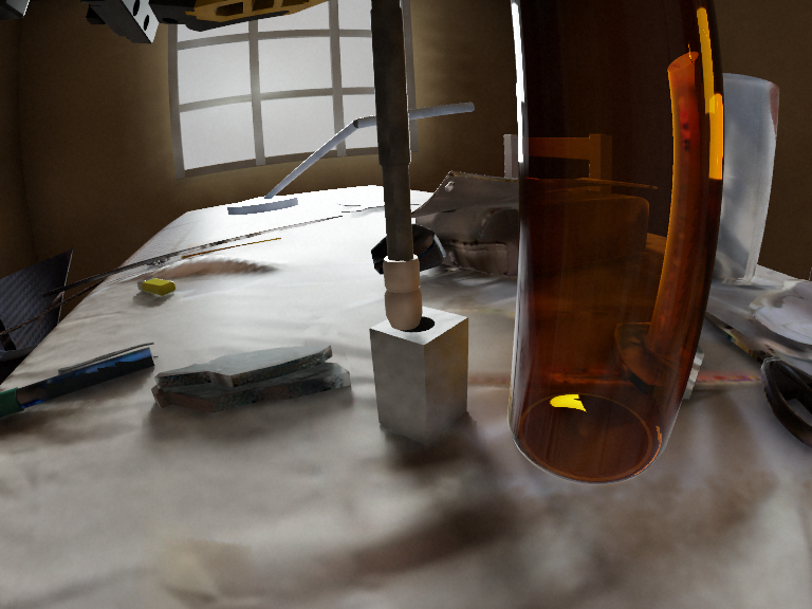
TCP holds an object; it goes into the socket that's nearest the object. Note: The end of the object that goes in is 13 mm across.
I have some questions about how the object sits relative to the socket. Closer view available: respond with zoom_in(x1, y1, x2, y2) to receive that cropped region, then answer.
zoom_in(320, 190, 500, 370)
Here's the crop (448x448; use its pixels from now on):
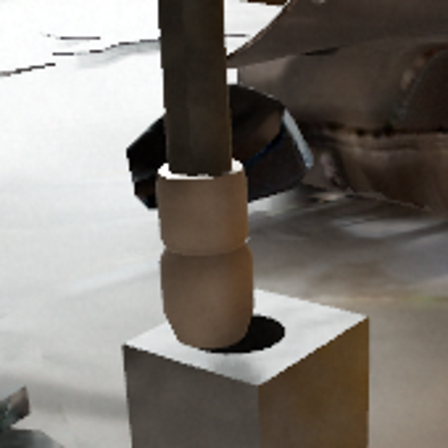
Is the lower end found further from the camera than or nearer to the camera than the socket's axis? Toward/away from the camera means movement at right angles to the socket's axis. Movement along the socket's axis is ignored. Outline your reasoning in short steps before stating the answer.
Lower end at (211, 341), socket at (235, 332)
Gap along the axis ≈ 1.7 mm
Pushed straight in, it lands at (211, 352)
Its miss has a component of 18.0 px nearer to the camera
Scale that way ≈ 2.79 px/mm
Offset = 18.0 / 2.79 = 6.5 mm
Answer: nearer
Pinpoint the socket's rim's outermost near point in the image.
(237, 354)
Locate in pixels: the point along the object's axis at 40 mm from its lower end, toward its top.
(194, 63)
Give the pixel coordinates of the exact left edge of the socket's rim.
(184, 335)
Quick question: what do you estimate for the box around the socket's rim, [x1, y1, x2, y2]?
[185, 313, 285, 354]
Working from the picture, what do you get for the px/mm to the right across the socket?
6.6
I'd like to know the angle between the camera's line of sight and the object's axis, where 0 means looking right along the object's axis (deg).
66 deg
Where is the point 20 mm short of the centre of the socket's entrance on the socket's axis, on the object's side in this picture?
(229, 205)
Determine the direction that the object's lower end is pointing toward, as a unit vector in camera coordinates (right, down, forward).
[0.06, 0.93, 0.35]
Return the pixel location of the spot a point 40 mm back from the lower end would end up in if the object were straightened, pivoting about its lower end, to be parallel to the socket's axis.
(195, 64)
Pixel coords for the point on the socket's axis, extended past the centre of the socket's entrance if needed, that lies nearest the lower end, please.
(235, 322)
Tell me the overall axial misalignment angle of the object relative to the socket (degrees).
1 deg
